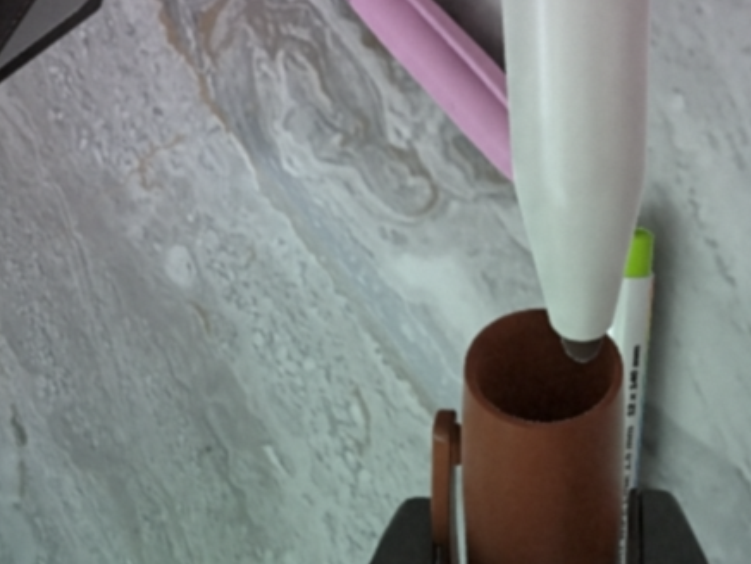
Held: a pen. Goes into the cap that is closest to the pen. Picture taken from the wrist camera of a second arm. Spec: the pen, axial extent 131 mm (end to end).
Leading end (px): (582, 358)
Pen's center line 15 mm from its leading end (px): (578, 135)
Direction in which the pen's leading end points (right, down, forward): [0.05, 0.94, 0.34]
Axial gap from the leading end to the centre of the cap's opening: 4.9 mm
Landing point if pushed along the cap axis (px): (581, 411)
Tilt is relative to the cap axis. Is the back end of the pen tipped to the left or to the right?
left
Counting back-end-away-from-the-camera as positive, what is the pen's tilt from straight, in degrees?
14 degrees
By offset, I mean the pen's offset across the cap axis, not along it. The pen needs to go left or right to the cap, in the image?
Left
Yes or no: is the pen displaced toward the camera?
Yes
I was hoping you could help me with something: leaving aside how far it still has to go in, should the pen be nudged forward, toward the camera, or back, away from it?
back
